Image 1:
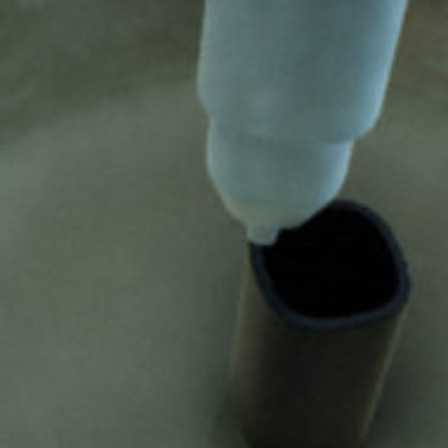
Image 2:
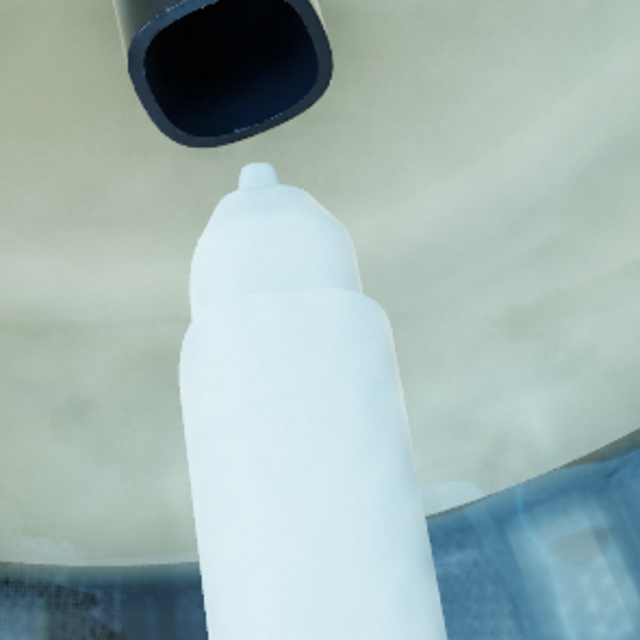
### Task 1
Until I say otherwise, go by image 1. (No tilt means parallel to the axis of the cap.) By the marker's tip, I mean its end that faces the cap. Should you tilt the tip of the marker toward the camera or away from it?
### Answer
away
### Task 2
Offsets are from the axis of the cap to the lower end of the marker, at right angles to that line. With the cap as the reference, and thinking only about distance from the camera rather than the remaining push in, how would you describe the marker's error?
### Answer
Closer to the camera than the target
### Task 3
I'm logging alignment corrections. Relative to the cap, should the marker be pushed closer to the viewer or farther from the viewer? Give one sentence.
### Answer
It should be pushed farther from the viewer.
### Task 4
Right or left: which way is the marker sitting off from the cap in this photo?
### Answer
left
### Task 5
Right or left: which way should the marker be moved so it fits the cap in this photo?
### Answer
right
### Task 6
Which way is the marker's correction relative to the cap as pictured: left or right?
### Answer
Right
